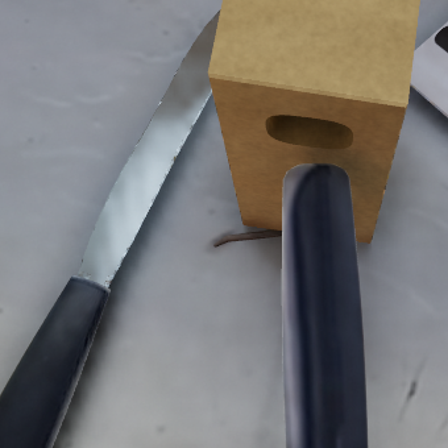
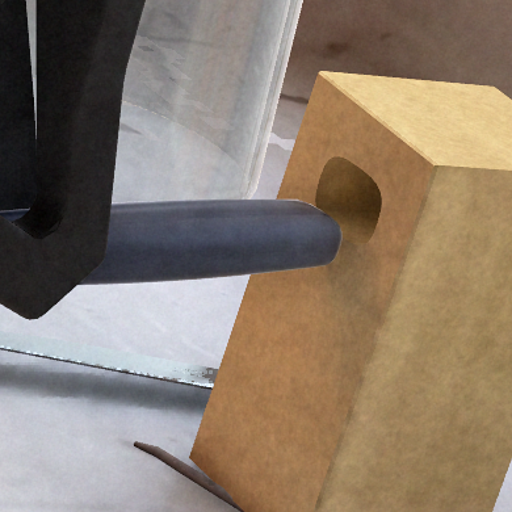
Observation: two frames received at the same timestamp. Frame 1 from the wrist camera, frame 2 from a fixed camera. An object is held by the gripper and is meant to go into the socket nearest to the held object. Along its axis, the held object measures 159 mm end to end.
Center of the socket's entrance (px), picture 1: [309, 132]
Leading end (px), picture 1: [316, 166]
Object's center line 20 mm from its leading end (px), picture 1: [319, 269]
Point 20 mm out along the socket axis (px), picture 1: [293, 236]
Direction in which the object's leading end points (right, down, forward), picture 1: [-0.05, -0.97, 0.24]
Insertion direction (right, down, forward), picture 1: [0.12, -0.96, 0.26]
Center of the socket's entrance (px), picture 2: [348, 200]
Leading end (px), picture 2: [323, 231]
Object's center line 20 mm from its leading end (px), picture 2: [227, 237]
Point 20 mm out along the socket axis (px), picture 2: [240, 193]
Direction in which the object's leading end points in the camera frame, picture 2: [0.68, -0.06, 0.73]
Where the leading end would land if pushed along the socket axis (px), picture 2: [345, 232]
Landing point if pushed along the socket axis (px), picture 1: [319, 145]
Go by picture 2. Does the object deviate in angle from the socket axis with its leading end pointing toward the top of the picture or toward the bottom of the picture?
Up
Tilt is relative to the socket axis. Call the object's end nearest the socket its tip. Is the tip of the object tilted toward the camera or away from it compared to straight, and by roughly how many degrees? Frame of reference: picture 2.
Away from the camera, 9°
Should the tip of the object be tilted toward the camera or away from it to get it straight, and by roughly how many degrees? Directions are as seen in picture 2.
Toward the camera, 9°
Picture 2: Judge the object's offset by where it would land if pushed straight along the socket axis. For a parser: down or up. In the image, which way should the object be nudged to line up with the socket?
up
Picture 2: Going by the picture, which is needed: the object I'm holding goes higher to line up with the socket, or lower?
higher
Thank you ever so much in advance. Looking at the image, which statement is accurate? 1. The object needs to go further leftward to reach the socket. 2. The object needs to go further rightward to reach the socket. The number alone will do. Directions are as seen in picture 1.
1
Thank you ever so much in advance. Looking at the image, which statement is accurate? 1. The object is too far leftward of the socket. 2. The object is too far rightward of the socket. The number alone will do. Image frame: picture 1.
2
